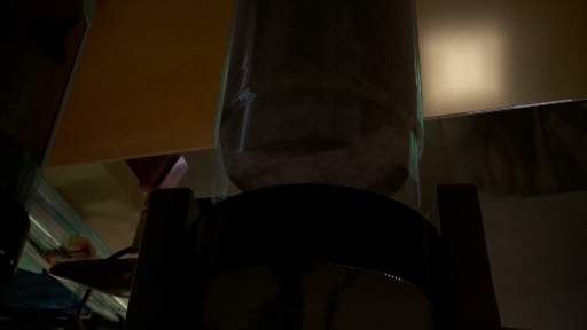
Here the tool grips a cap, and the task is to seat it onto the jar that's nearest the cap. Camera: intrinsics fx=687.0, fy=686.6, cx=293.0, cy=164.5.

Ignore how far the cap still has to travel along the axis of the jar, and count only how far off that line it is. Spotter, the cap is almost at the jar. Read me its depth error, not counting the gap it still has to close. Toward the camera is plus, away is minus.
+2.1 mm
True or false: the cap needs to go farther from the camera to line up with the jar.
True
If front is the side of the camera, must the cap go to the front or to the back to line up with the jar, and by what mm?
To the back, 2.1 mm.
